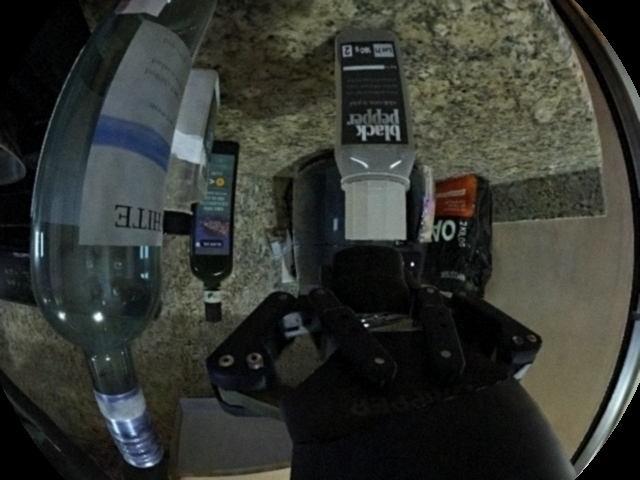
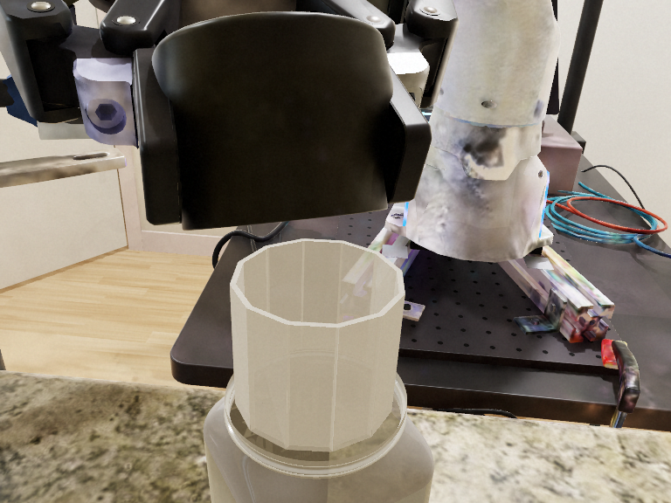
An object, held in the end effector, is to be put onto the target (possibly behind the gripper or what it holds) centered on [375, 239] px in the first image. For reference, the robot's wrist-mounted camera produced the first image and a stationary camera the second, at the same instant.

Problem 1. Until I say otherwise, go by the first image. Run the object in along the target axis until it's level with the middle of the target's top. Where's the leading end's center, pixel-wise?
(367, 238)

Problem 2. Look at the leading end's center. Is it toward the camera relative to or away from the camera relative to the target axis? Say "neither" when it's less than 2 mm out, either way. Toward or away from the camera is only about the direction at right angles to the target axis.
Toward

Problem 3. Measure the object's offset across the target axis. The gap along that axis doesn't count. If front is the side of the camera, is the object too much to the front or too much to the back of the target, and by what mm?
Too much to the front, 6.2 mm.

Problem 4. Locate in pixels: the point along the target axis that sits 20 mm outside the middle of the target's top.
(374, 268)

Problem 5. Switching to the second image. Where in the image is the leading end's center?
(286, 220)

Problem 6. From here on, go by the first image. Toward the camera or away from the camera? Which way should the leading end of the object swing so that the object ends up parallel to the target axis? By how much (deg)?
24 degrees toward

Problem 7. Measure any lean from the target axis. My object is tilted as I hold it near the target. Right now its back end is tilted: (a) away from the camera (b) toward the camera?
b

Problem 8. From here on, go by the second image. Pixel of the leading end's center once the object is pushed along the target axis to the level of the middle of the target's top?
(286, 270)

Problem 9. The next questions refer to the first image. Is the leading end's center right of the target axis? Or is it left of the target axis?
Left

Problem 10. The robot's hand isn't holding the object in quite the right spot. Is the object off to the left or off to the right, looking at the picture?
It's off to the left.

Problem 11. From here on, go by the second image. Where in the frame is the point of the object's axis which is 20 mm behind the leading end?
(277, 133)

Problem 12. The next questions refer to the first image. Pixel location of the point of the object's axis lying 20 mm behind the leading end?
(368, 289)

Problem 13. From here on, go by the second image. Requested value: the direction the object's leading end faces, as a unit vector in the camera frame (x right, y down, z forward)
[0.10, 0.99, 0.08]

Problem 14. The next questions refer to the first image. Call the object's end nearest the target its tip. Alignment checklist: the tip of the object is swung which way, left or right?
left

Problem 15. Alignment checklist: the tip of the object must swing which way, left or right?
right

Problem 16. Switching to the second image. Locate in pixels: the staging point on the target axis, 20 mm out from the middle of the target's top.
(321, 199)

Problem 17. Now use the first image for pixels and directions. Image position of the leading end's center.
(366, 259)

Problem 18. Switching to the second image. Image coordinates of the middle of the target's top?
(318, 277)

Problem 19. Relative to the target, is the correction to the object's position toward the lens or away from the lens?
Toward the lens

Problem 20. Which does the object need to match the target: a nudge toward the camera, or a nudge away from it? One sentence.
It needs a nudge toward the camera.
